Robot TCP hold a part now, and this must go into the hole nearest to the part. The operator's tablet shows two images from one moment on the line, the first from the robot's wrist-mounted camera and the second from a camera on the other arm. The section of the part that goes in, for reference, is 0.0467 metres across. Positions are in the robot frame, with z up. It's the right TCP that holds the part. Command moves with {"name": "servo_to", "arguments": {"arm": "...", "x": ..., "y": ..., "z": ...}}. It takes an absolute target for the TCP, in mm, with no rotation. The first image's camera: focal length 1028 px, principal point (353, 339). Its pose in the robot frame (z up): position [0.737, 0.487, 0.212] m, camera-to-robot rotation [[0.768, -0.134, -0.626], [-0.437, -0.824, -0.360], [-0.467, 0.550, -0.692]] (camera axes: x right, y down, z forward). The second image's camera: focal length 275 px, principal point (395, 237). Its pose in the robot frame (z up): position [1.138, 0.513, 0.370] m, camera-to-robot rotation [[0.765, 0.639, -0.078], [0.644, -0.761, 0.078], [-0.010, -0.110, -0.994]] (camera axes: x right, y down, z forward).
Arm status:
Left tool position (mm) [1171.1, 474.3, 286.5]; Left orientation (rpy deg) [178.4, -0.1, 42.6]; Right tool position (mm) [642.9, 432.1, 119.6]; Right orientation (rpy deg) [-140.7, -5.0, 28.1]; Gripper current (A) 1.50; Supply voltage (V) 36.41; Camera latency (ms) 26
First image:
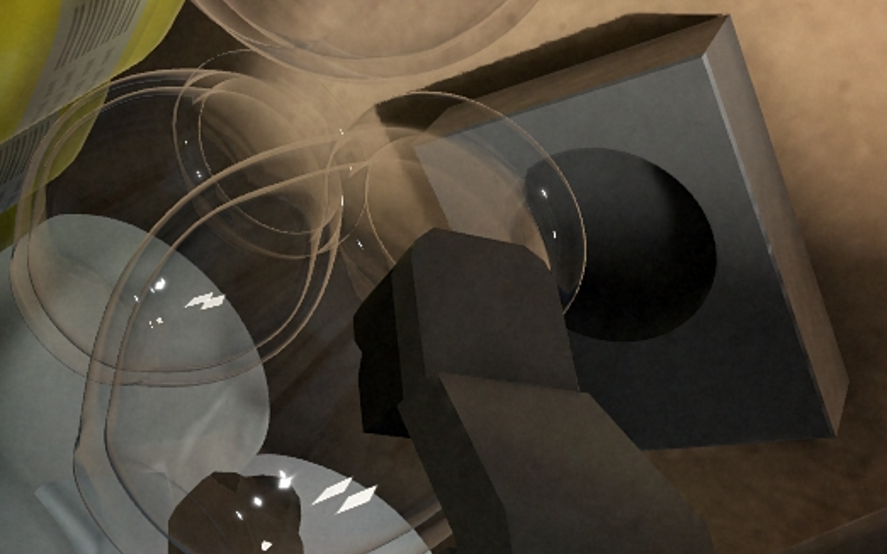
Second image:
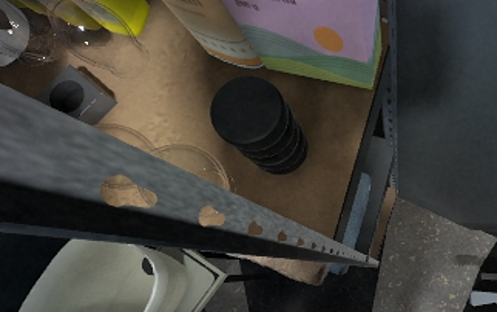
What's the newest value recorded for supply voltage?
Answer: 36.41 V
